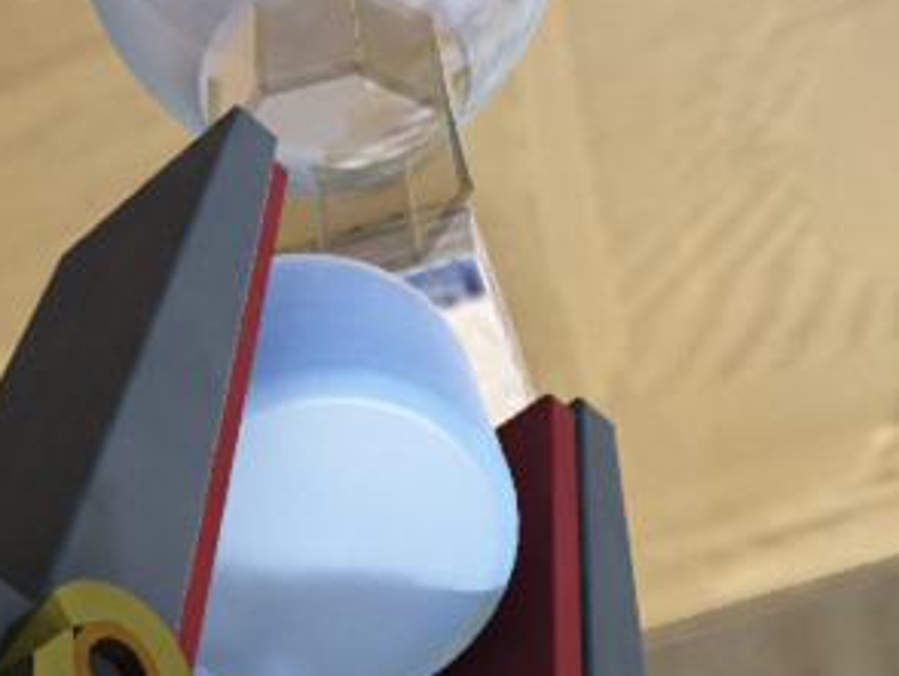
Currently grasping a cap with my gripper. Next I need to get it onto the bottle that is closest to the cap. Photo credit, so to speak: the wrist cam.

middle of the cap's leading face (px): [294, 417]
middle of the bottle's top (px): [340, 179]
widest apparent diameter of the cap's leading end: 367 px
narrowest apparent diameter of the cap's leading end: 321 px
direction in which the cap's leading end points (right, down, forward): [-0.14, -0.36, 0.92]
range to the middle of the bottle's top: 19.0 cm
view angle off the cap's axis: 29°
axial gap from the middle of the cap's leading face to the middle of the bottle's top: 30.1 mm
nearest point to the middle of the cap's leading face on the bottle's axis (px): [356, 364]
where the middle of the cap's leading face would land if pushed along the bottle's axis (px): [287, 226]
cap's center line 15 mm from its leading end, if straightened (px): [299, 535]
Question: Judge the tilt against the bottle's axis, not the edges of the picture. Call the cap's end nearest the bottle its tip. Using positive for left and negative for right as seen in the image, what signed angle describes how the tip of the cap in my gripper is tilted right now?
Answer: 5°
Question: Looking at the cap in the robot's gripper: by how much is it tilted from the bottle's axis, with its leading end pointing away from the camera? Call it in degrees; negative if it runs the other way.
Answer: 10
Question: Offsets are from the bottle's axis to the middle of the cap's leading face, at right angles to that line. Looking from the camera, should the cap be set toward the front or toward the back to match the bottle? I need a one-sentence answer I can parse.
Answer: It should be set toward the front.
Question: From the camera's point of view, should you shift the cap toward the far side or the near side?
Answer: The near side
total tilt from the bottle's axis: 11°
